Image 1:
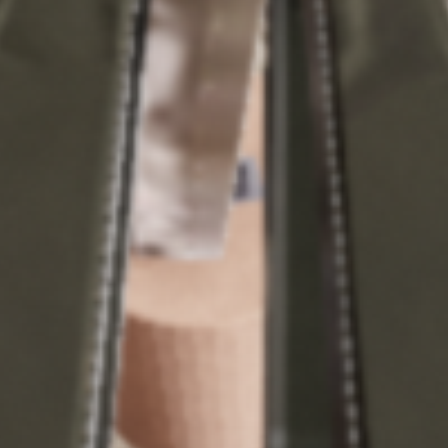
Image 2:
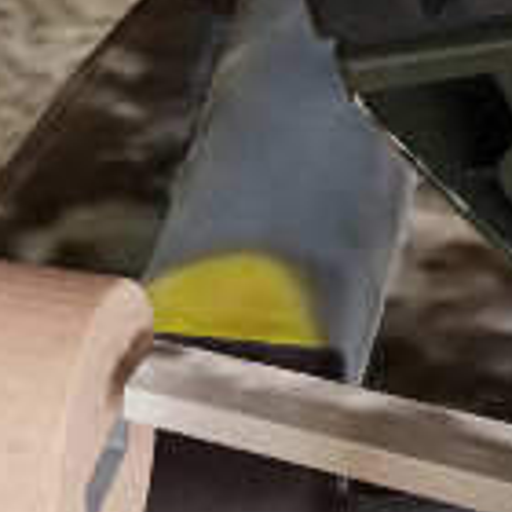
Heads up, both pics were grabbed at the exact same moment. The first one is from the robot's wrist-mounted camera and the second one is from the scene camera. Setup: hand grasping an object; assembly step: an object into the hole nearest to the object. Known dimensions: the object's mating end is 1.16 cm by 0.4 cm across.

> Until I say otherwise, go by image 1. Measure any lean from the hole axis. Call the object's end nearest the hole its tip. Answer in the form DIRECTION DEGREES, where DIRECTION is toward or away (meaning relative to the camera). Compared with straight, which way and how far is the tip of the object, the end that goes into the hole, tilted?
toward 3
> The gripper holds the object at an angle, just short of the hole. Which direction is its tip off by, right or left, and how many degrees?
Left, 6 degrees
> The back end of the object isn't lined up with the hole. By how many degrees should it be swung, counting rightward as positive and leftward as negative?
-6°
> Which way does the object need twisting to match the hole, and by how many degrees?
Counterclockwise, 12°
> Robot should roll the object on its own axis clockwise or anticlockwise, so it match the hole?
anticlockwise
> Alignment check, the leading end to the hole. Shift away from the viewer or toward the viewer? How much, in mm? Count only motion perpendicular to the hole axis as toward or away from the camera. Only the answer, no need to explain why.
Away, 9.1 mm
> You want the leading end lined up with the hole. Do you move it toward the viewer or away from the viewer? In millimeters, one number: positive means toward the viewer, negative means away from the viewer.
-9.1
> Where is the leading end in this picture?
(179, 246)
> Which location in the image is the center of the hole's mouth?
(198, 187)
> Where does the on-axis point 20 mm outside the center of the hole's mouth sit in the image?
(190, 102)
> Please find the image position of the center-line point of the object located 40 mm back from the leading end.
(196, 43)
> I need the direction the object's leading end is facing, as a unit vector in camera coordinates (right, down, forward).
[-0.12, 0.58, 0.81]
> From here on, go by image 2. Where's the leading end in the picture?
(135, 377)
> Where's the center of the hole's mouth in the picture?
(107, 466)
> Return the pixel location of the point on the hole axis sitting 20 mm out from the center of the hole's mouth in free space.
(302, 495)
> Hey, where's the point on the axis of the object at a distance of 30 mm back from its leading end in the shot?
(422, 448)
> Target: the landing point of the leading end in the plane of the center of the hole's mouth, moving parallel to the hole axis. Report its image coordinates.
(113, 374)
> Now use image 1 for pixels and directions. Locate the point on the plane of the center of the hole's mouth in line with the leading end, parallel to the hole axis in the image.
(180, 255)
